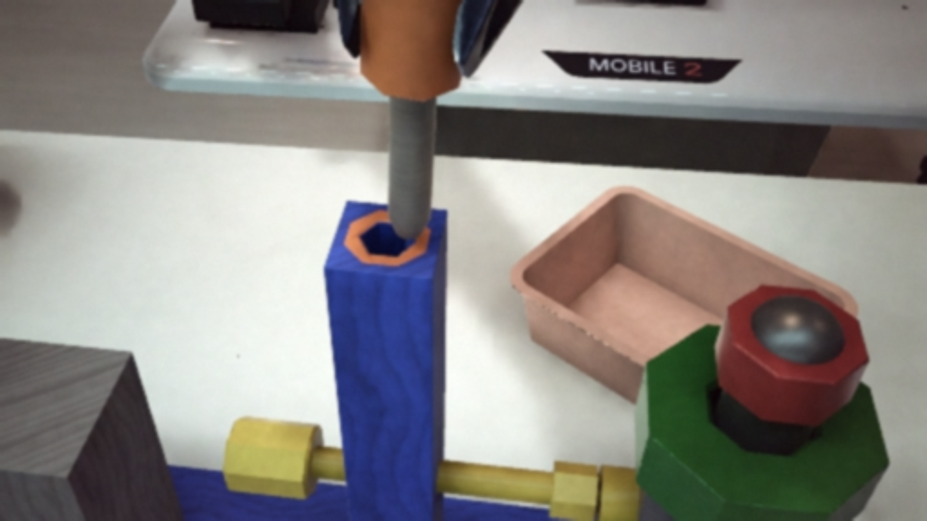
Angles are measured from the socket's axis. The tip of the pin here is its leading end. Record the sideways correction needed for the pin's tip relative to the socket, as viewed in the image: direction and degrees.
Right, 2°
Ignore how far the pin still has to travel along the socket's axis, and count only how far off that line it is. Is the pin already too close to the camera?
Yes
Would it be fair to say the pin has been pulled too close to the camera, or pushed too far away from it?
pulled
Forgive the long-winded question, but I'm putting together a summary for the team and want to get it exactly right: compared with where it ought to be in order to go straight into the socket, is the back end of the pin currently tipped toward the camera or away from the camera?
Toward
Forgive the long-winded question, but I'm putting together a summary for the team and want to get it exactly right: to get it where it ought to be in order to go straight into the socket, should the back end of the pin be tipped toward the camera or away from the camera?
Away
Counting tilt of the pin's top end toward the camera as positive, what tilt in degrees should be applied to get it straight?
-4°
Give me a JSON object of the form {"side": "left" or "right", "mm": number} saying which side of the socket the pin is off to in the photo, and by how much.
{"side": "right", "mm": 5.2}
